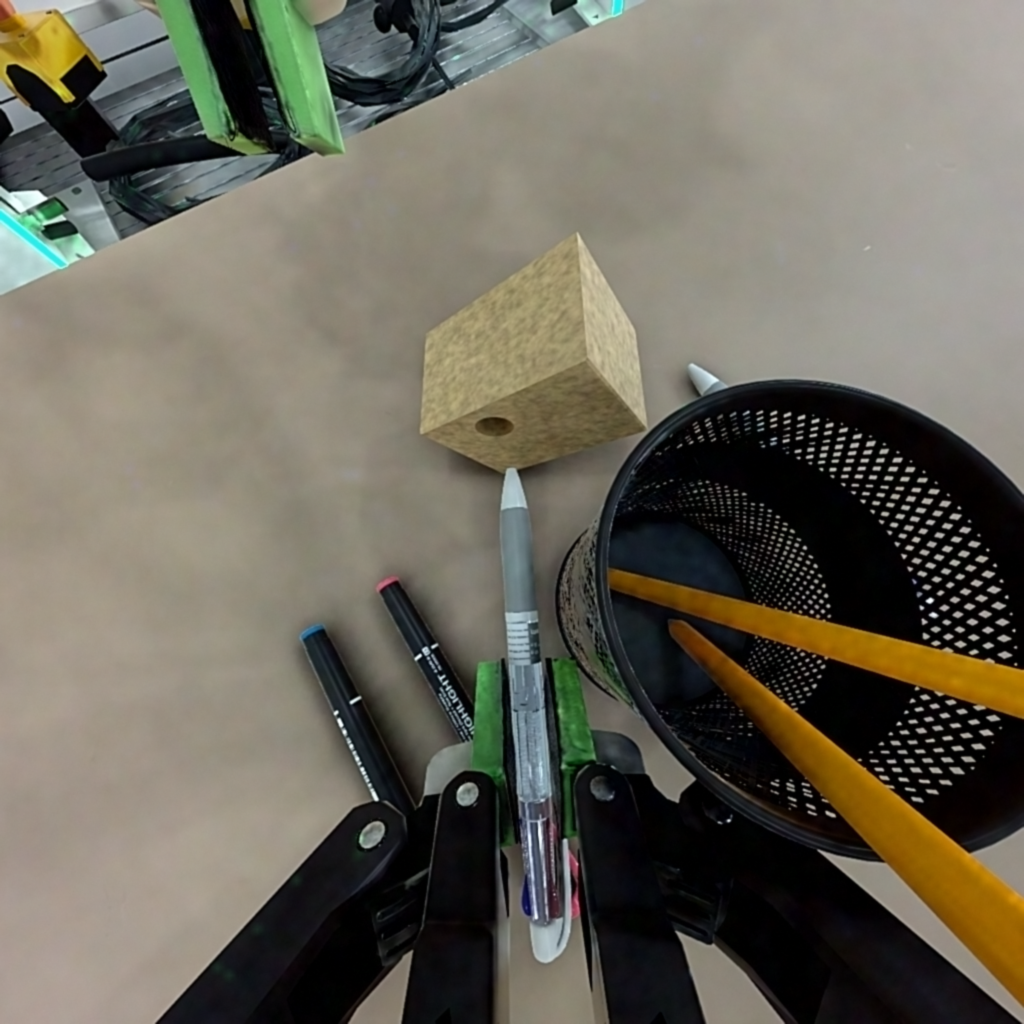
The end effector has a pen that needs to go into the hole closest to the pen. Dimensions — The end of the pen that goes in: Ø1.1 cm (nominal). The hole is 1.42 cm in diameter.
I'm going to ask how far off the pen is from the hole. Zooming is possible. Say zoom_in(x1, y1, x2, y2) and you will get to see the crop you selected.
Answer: zoom_in(410, 370, 620, 580)
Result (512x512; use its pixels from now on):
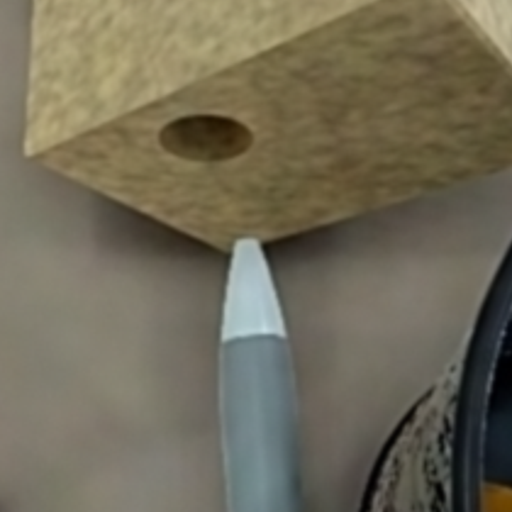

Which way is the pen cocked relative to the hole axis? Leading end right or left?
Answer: left

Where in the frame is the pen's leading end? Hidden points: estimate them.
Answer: (246,241)

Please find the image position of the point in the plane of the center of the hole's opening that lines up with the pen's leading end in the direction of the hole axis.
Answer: (245,155)

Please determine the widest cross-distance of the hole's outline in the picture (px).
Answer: 95 px

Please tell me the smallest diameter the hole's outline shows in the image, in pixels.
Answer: 47 px

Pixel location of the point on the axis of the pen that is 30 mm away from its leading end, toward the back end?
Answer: (260,441)

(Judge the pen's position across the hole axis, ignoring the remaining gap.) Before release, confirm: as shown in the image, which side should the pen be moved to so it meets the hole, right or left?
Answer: Left

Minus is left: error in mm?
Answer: 6.0 mm

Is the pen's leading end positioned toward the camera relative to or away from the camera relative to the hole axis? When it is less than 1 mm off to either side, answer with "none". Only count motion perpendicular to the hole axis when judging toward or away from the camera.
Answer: away

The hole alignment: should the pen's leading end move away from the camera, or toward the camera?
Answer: toward

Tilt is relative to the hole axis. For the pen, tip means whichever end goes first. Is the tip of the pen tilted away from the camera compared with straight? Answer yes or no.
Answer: no

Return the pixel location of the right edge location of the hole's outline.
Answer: (253,139)

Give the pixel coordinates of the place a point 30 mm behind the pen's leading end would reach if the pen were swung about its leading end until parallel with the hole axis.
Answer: (249,439)

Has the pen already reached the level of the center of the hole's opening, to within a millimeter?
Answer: no

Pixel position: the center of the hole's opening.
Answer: (205,139)

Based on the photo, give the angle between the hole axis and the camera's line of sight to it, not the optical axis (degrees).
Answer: 61 degrees

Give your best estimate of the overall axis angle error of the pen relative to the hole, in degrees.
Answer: 5 degrees
